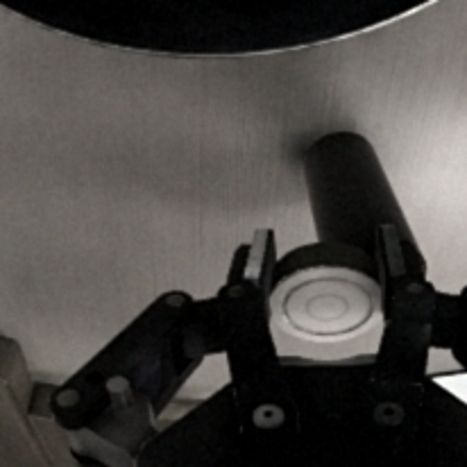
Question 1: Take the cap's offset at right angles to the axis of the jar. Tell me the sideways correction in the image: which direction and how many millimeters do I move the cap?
Right, 19.2 mm
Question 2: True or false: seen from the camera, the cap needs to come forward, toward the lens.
False
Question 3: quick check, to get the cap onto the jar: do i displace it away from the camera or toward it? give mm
away from the camera, 18.8 mm
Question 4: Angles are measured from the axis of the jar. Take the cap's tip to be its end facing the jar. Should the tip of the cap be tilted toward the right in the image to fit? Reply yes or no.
no
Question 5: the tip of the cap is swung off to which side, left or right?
right
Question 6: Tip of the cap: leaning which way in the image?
Right
